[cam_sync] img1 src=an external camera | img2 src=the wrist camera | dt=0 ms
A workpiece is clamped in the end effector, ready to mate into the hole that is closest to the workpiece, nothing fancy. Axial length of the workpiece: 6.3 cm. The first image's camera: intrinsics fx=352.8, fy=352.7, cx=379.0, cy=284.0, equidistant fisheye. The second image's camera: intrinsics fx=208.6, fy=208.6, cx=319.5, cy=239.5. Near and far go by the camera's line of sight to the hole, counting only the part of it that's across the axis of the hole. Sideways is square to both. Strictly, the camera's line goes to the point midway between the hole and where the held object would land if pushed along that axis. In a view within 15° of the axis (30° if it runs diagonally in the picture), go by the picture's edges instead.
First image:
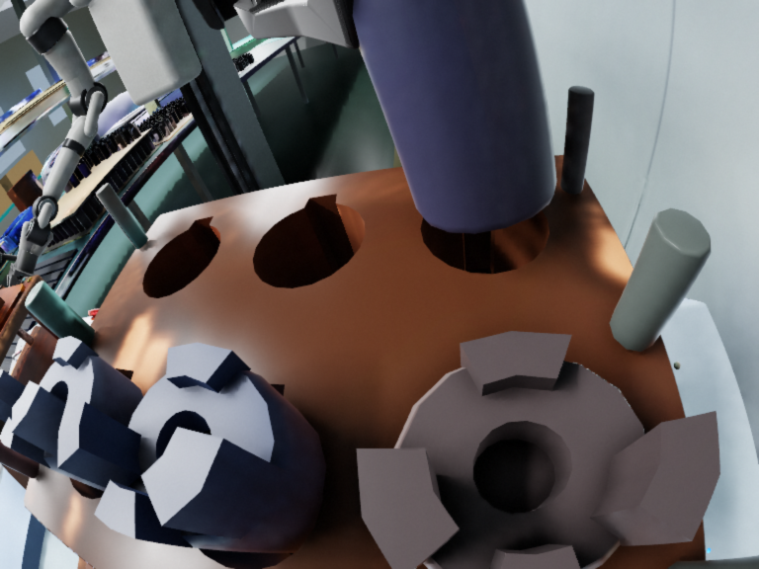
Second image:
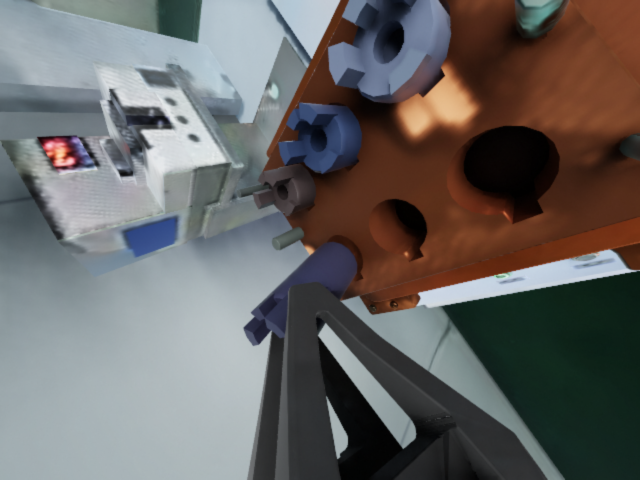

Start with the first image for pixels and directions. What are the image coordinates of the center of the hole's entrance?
[483, 217]

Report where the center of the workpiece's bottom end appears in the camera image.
[486, 195]

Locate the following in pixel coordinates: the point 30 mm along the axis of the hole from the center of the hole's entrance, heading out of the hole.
[476, 89]

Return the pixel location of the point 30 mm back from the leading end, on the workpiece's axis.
[450, 51]

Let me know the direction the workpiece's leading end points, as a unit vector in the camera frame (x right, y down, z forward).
[0.33, 0.73, 0.60]

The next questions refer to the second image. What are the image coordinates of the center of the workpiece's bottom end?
[335, 261]

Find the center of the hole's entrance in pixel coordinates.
[345, 258]

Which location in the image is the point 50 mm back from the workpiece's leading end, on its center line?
[288, 319]

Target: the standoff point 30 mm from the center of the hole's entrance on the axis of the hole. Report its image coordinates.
[314, 282]

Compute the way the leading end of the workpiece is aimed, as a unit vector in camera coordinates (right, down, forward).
[0.48, -0.44, 0.76]

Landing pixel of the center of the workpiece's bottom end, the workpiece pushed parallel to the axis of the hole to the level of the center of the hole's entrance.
[342, 256]

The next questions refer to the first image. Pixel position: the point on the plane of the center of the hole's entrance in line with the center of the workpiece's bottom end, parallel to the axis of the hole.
[486, 223]

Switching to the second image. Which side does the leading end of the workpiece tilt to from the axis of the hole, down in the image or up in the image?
Up

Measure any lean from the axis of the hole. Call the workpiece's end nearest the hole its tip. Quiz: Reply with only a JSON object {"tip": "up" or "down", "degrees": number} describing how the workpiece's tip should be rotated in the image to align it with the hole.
{"tip": "down", "degrees": 8.9}

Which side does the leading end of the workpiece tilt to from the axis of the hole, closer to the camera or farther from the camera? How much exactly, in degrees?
Farther, 6.9 deg

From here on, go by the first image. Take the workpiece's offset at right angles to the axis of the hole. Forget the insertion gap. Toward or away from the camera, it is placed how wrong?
Too much toward the camera
